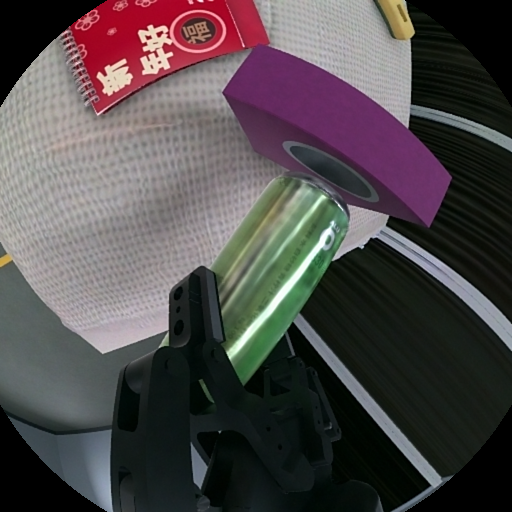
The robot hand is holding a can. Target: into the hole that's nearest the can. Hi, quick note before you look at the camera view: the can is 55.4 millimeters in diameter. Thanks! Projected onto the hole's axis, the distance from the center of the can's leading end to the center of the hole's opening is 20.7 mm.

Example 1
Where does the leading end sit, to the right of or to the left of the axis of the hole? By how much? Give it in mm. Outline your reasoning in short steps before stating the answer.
Leading end at [313, 199], hole at [330, 172]
Gap along the axis ≈ 20.7 mm
Pushed straight in, it lands at [329, 171]
Its miss has a component of 0.8 px left
Scale that way ≈ 1.63 px/mm
Offset = 0.8 / 1.63 = 0.5 mm
Answer: Left, 0.5 mm

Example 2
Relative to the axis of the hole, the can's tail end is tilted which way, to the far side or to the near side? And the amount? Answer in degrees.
Near side, 24°

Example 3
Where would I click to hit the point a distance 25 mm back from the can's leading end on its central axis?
[292, 231]

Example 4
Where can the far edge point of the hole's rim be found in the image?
[326, 179]

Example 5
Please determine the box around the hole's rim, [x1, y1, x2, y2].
[289, 146, 371, 197]

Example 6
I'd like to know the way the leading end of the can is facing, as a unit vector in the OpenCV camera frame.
[0.56, -0.82, 0.08]

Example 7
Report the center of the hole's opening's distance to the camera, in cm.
13.2 cm

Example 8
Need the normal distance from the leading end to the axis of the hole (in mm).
0.5 mm
